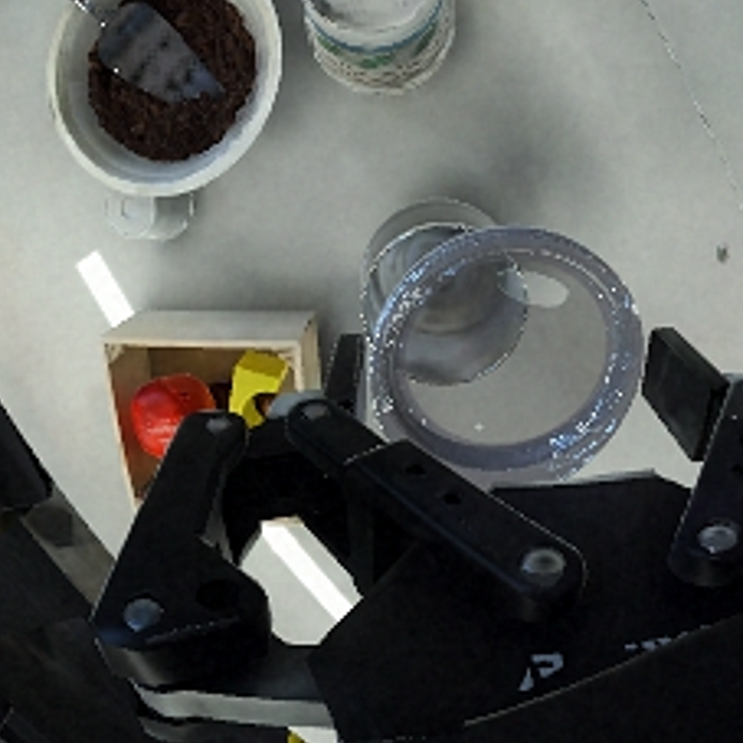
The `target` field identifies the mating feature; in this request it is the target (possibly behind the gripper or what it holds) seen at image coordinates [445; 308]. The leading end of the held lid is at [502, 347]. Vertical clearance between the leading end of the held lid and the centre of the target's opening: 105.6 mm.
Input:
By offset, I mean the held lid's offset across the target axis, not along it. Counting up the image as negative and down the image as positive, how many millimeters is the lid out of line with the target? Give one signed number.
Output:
-18.0 mm
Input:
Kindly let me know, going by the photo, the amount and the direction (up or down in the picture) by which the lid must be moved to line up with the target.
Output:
Down, 18.0 mm
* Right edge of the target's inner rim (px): [526, 307]
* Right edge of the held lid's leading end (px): [622, 342]
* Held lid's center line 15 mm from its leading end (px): [511, 371]
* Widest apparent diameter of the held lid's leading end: 250 px
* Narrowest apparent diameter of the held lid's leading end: 219 px
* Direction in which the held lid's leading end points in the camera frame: [-0.02, -0.25, 0.97]
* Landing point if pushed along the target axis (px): [468, 270]
